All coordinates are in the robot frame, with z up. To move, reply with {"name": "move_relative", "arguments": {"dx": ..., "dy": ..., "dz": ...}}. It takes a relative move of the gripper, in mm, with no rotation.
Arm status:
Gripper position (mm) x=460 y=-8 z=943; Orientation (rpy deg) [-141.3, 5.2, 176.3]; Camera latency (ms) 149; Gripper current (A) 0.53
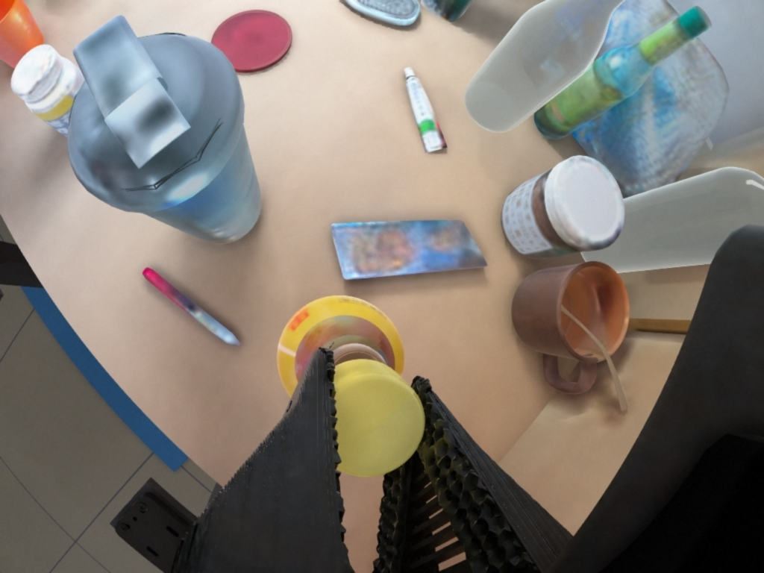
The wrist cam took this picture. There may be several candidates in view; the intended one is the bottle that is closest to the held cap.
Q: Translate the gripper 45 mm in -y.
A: {"name": "move_relative", "arguments": {"dx": 0, "dy": -45, "dz": 0}}
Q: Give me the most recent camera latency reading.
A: 149 ms
